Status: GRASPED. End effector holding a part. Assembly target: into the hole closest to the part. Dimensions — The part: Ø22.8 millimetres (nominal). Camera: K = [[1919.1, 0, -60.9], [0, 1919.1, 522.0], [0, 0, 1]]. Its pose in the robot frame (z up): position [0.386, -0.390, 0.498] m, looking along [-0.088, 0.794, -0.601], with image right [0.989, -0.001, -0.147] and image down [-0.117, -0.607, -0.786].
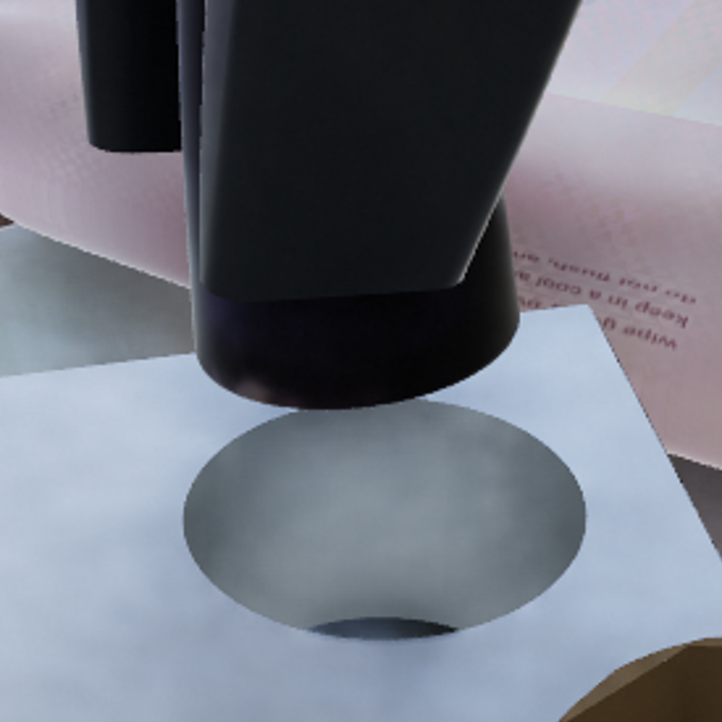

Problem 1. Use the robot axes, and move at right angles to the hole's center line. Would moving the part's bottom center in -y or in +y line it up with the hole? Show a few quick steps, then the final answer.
Move right ≈ 1.5 mm, along [0.99, -0.17, 0.00]
Move away from the camera ≈ -11.0 mm, along [0.17, 0.99, 0.00]
y: 1.5 × -0.17 + -11.0 × 0.99 = -11.1 mm
So: -y

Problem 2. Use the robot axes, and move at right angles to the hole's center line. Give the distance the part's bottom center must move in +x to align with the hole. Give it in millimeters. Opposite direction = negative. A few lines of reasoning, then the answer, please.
Move right ≈ 1.5 mm, along [0.99, -0.17, 0.00]
Move away from the camera ≈ -11.0 mm, along [0.17, 0.99, 0.00]
x: 1.5 × 0.99 + -11.0 × 0.17 = -0.4 mm
So: -0.4

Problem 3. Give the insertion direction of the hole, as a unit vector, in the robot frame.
[0.00, 0.00, -1.00]

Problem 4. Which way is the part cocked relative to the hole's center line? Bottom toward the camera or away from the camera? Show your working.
If it were straight, the part would be seen about 57° from end-on
It's seen about 63° from end-on
Its top leans 63 - 57 = 6° away from the camera, so its bottom points toward the camera
So: toward

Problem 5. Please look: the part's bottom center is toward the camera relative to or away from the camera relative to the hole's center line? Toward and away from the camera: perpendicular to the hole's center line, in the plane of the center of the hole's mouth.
away

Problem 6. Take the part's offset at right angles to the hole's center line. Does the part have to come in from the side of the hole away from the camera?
Yes

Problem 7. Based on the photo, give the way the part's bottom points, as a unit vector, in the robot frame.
[0.05, -0.11, -0.99]

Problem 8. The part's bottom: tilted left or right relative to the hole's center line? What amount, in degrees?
4 degrees right

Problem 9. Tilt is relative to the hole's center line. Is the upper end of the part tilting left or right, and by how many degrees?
Left, 4 degrees

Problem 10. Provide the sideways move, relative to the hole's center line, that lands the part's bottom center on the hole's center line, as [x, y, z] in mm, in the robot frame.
[-0.3, -11.1, 0.0]
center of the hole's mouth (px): [379, 509]
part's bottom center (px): [355, 336]
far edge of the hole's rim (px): [377, 397]
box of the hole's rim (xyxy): [182, 398, 586, 639]
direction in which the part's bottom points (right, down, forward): [0.20, 0.84, 0.50]
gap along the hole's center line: 7.2 mm
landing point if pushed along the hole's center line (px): [356, 418]
